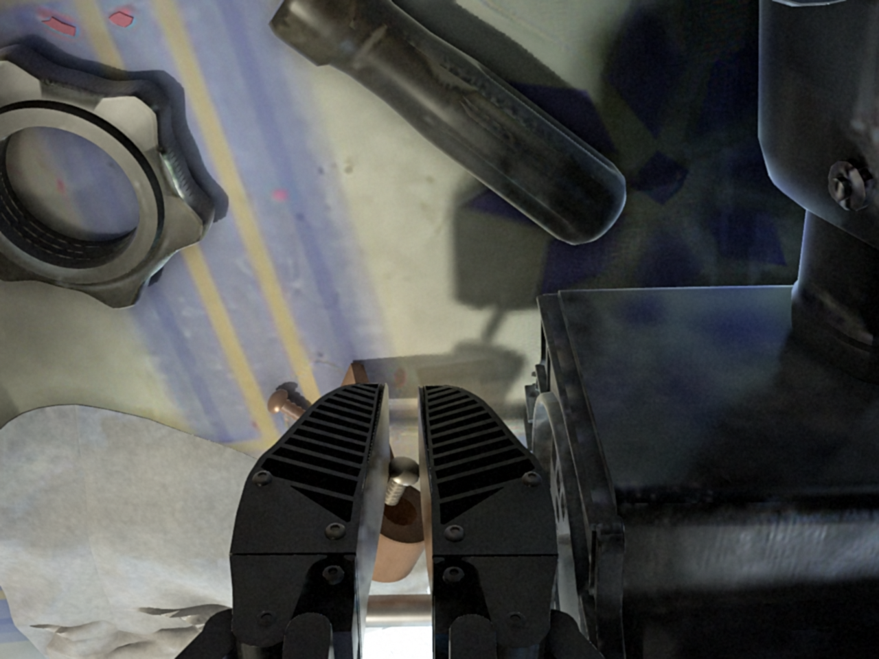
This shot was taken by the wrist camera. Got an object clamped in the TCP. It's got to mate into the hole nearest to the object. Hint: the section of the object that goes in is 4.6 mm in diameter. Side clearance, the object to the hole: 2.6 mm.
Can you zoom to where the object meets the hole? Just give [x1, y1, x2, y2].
[340, 440, 440, 540]
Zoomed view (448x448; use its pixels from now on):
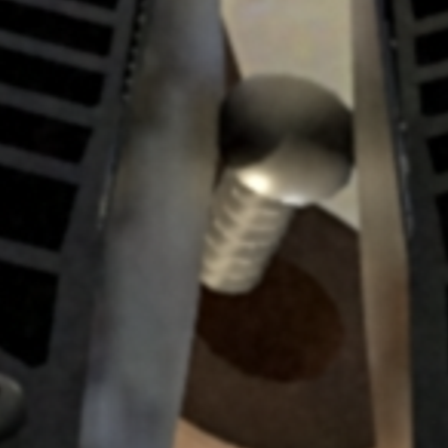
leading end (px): (213, 280)
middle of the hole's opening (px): (264, 314)
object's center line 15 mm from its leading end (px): (299, 113)
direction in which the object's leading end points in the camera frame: [-0.35, 0.72, 0.60]
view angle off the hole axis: 46°
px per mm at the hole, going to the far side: 12.3
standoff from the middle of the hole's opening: 2.1 mm
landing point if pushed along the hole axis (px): (200, 305)
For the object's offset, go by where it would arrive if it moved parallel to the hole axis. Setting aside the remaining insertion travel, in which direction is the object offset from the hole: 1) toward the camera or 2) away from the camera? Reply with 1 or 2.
1
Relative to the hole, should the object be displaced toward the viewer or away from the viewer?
Away from the viewer
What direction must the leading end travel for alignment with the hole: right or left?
right
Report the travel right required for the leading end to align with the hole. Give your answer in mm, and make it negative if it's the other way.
3.5
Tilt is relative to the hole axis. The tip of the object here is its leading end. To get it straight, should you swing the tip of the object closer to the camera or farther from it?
closer
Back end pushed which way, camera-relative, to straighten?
Away from the camera.
